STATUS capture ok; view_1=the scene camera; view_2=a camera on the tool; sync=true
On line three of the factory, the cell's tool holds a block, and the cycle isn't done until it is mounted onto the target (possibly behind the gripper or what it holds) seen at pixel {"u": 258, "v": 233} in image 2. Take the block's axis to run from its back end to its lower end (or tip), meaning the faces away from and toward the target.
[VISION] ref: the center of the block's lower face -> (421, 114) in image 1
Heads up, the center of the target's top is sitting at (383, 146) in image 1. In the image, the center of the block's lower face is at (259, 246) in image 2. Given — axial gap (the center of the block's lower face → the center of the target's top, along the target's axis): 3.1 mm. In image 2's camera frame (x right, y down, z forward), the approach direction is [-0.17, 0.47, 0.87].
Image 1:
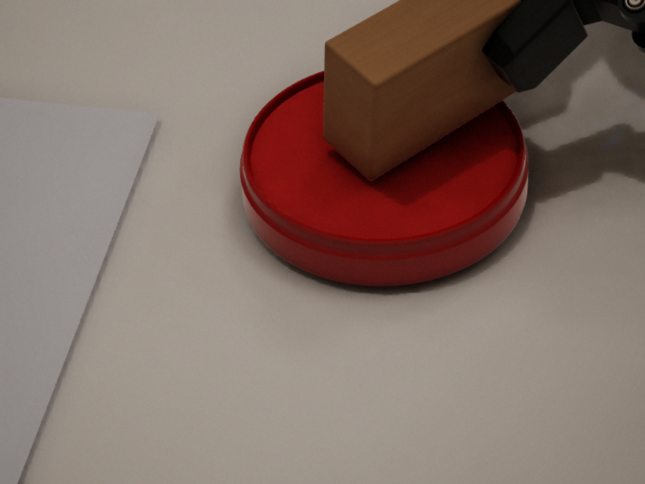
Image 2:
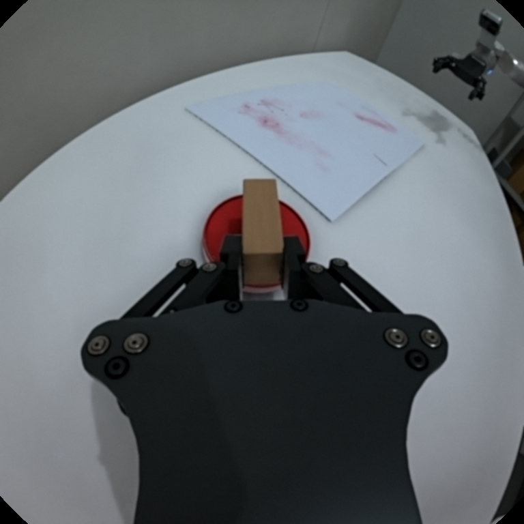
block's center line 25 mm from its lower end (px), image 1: (429, 32)
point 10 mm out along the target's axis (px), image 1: (382, 111)
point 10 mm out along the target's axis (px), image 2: (261, 222)
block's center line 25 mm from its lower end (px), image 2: (261, 217)
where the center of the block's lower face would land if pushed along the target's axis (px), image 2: (258, 249)
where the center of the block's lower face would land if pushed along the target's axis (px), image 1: (421, 125)
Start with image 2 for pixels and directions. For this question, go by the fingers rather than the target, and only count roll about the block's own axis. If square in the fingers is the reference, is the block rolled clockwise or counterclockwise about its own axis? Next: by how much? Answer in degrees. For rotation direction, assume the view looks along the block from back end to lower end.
counterclockwise, 1 deg
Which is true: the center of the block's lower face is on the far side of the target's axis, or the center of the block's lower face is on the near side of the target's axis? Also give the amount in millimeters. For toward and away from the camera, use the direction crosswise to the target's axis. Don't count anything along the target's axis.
near side, 11.0 mm
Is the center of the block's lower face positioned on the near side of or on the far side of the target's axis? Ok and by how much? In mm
near side, 11.0 mm
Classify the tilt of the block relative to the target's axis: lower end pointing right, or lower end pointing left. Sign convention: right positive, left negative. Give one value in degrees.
8
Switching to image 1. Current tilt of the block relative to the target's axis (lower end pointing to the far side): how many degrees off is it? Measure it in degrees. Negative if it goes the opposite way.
7
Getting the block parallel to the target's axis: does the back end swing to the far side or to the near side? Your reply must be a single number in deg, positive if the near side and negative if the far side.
-7
